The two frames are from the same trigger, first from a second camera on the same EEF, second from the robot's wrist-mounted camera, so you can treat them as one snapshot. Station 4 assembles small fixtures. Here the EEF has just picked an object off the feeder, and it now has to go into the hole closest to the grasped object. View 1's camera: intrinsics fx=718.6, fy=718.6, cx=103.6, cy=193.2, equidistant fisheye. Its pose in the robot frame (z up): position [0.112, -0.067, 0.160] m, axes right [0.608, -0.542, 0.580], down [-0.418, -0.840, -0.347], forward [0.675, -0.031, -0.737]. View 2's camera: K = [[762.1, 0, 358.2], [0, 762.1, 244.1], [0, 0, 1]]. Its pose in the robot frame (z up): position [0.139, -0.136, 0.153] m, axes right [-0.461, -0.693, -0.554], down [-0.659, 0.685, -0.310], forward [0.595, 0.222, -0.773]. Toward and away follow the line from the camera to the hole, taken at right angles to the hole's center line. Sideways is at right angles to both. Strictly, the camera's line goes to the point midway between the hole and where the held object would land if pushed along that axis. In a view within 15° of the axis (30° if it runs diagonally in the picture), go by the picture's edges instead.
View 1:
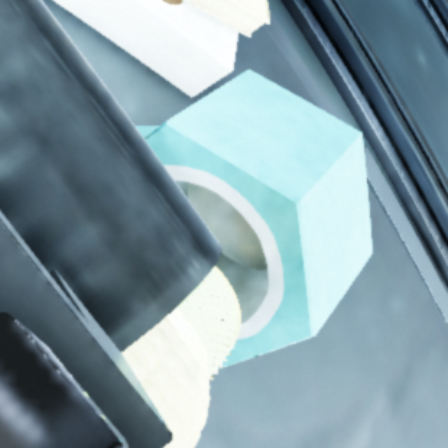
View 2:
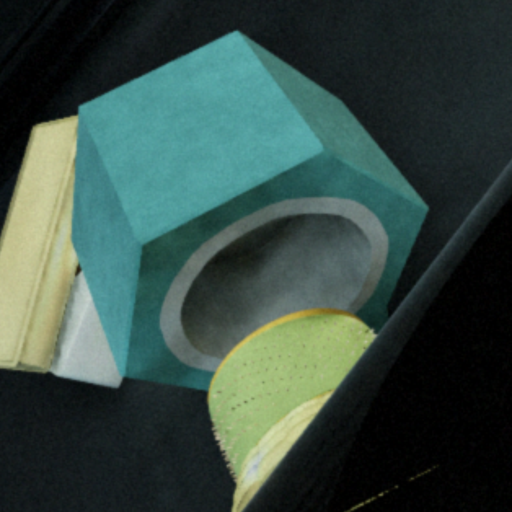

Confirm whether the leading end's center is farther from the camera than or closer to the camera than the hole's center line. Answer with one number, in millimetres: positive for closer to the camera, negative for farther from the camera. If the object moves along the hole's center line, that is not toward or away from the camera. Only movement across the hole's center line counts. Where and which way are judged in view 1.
11.5
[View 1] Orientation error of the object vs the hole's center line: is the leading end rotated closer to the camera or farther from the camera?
Farther
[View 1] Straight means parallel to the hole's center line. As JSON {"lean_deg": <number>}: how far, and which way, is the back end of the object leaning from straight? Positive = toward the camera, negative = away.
{"lean_deg": 4}
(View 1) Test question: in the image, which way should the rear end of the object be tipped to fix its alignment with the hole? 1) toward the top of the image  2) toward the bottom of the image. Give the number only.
1
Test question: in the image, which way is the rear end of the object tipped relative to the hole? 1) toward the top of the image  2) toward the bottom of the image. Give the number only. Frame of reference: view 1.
2
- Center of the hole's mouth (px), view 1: [193, 257]
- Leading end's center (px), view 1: [177, 301]
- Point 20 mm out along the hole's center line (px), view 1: [137, 308]
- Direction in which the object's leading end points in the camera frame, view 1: [0.54, -0.42, 0.73]
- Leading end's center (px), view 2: [292, 372]
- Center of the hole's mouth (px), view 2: [281, 291]
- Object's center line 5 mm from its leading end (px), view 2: [306, 398]
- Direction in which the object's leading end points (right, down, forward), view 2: [-0.44, -0.61, 0.66]
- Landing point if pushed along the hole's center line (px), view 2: [235, 267]
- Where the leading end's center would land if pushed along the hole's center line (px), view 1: [237, 243]
